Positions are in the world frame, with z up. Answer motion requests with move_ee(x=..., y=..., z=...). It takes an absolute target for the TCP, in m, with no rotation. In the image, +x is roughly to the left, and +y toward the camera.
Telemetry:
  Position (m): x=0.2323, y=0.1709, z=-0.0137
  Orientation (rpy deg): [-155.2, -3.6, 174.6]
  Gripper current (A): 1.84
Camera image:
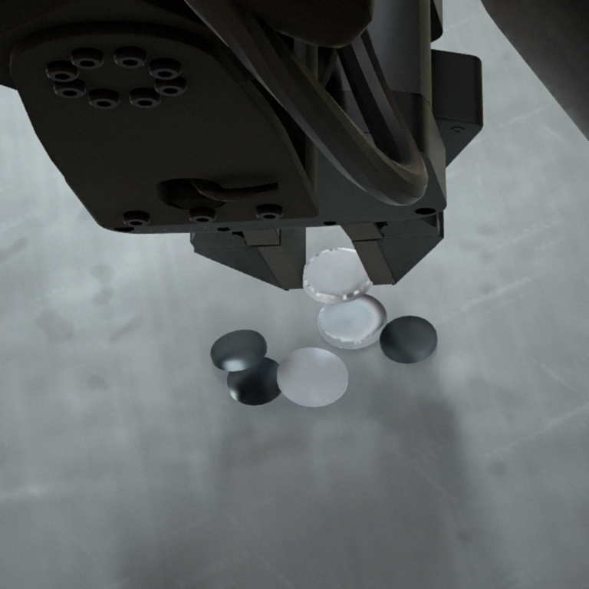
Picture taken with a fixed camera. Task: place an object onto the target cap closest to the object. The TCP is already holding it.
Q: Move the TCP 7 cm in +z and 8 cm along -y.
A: move_ee(x=0.2323, y=0.0909, z=0.0563)

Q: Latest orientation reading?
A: [-155.2, -3.6, 174.6]

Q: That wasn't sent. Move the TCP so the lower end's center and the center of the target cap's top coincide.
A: move_ee(x=0.2304, y=0.1606, z=-0.0406)
